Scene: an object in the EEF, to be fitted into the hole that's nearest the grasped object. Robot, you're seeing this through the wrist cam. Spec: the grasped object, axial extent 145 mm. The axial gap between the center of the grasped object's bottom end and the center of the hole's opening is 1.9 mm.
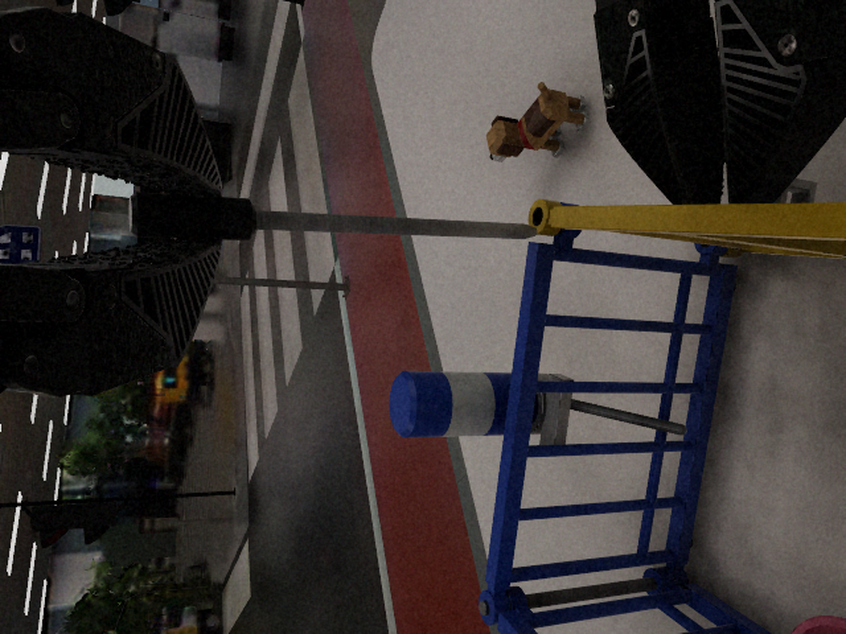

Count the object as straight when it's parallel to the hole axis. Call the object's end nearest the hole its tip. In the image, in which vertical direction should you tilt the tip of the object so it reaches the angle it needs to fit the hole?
Down
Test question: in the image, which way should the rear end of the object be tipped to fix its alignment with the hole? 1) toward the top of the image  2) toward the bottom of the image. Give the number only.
1
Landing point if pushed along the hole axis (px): x=538, y=232
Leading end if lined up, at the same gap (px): x=533, y=216
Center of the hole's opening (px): x=537, y=216
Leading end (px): x=534, y=232
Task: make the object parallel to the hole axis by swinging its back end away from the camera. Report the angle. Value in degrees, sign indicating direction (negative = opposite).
5
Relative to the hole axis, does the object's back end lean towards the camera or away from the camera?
Towards
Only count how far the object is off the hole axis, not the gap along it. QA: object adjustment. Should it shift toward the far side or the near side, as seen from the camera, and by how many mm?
Far side, 2.6 mm
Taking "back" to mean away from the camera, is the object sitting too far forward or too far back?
too far forward
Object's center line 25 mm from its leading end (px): x=480, y=229
